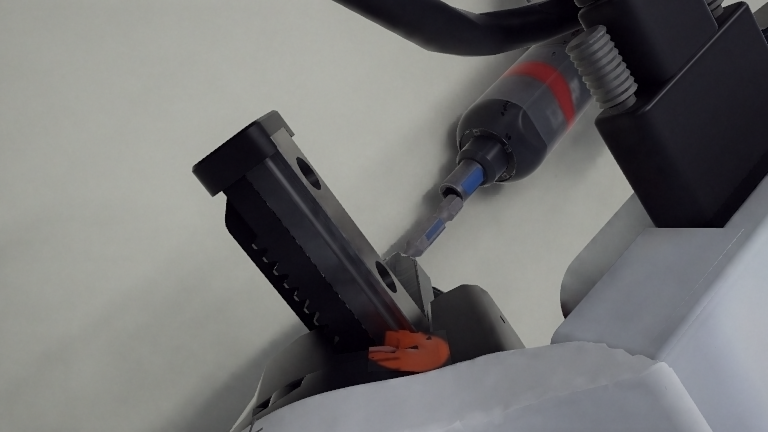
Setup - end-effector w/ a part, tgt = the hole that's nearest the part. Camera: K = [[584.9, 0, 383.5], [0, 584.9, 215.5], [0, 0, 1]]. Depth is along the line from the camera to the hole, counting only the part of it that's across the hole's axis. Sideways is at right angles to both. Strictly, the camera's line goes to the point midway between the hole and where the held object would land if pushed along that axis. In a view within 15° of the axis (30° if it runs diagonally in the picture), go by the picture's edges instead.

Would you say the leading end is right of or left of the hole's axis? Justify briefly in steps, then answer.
Leading end at (456, 200), hole at (451, 195)
Gap along the axis ≈ 1.5 mm
Pushed straight in, it lands at (458, 198)
Its miss has a component of 7.5 px right
Scale that way ≈ 2.89 px/mm
Offset = 7.5 / 2.89 = 2.6 mm
=> right
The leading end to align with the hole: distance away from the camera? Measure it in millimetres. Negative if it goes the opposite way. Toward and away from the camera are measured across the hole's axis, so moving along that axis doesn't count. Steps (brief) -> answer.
Leading end at (456, 200), hole at (451, 195)
Gap along the axis ≈ 1.5 mm
Pushed straight in, it lands at (458, 198)
Its miss has a component of 2.9 px closer to the camera
Scale that way ≈ 1.75 px/mm
Offset = 2.9 / 1.75 = 1.7 mm
=> 1.7
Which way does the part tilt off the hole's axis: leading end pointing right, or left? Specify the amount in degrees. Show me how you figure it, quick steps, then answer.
Leading end at (456, 200)
20 mm back along its center line: (423, 237)
If it were straight, that would be at (423, 237)
The difference has a component of 0.1 px right
At about 3.07 px/mm, that's 0.1 / 3.07 = 0.0 mm
Its rear end leans asin(0.0 / 20) = 0° that way
=> 0°
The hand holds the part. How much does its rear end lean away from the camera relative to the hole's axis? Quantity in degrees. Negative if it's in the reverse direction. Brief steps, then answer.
Leading end at (456, 200)
20 mm back along its center line: (423, 237)
If it were straight, that would be at (423, 237)
The difference has a component of 0.0 px closer to the camera
At about 1.63 px/mm, that's 0.0 / 1.63 = 0.0 mm
Its rear end leans asin(0.0 / 20) = 0° that way
=> 0
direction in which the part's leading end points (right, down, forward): [0.60, -0.61, 0.52]
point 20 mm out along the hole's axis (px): (418, 231)
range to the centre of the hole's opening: 20.5 cm
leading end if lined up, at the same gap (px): (448, 198)
